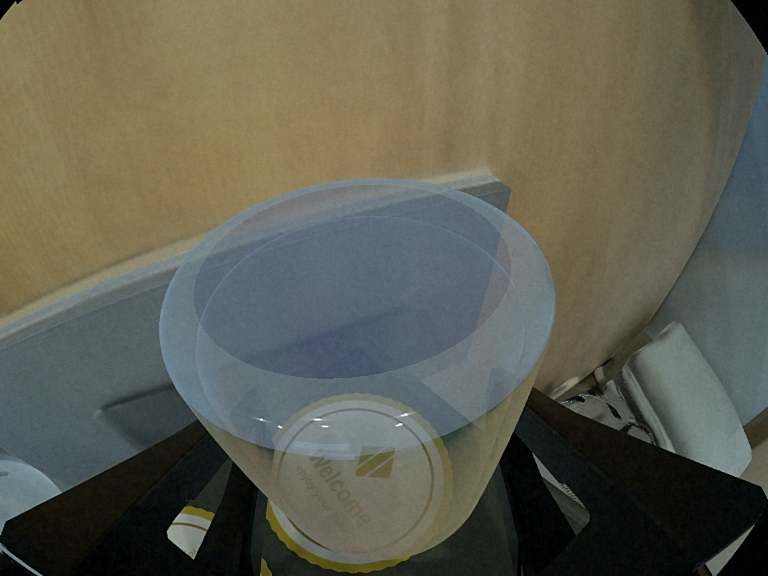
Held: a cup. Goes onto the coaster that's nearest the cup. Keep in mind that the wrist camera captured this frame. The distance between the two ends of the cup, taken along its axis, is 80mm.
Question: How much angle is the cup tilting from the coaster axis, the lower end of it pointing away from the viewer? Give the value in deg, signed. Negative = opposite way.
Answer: -5

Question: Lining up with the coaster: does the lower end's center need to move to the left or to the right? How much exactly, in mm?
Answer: Left, 11 mm

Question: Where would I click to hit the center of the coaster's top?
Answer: (354, 476)

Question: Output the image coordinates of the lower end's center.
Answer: (379, 455)

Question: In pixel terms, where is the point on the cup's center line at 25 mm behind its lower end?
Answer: (373, 420)

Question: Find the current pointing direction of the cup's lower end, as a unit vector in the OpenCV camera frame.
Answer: [0.05, 0.77, 0.63]

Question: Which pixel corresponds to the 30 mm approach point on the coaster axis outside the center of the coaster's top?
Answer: (345, 454)

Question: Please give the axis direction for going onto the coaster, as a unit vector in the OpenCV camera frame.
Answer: [0.01, 0.72, 0.70]

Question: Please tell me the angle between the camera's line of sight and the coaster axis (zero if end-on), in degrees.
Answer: 16°

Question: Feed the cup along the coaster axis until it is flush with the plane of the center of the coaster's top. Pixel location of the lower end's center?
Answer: (381, 476)
